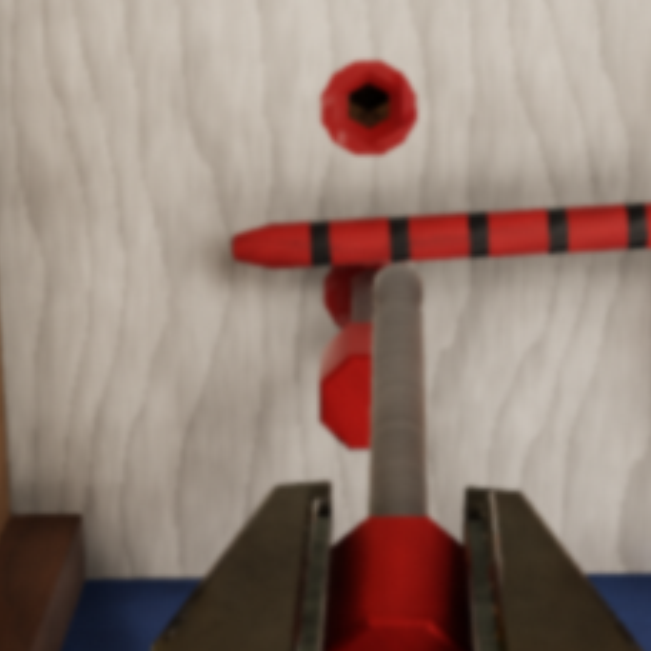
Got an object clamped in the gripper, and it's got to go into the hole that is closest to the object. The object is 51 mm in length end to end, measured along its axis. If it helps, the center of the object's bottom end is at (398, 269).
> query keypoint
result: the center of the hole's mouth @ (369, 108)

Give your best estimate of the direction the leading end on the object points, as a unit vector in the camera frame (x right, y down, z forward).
[0.00, -0.48, 0.88]
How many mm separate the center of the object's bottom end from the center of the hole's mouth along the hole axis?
Unclear when looking along the axis: roughly 40 to 62 mm. A look from the side would settle it.
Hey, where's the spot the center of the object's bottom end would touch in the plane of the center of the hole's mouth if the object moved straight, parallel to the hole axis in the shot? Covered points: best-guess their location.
(392, 158)
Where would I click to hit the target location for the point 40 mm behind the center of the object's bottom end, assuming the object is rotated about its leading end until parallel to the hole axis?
(406, 432)
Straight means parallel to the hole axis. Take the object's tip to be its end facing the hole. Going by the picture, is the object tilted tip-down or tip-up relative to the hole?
tip-up
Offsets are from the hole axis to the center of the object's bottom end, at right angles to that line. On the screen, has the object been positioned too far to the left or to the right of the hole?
It has been positioned too far to the right.
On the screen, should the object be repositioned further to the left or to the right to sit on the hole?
It should be repositioned further to the left.
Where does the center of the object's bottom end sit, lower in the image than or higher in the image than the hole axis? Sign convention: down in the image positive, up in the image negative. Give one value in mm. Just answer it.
5.4
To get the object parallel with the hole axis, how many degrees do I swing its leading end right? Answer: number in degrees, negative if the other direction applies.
-1
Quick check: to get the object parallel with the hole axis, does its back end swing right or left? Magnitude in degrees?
right, 1°
